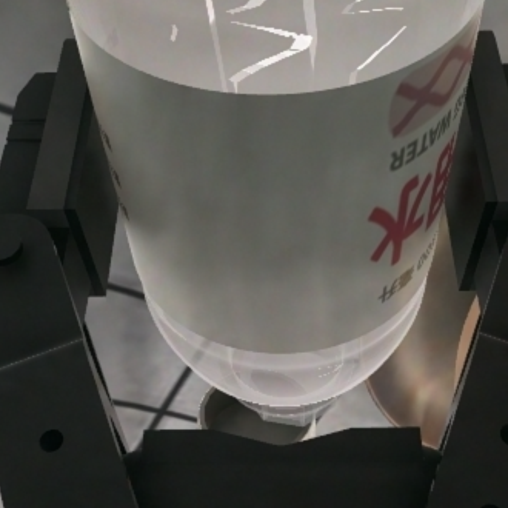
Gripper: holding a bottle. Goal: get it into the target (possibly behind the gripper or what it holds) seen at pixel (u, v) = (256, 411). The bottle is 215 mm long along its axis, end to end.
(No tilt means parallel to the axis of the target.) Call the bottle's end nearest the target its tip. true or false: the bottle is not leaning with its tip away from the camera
false
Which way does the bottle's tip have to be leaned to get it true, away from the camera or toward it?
Toward
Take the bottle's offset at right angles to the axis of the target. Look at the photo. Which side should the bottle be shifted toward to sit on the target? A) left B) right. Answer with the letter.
A
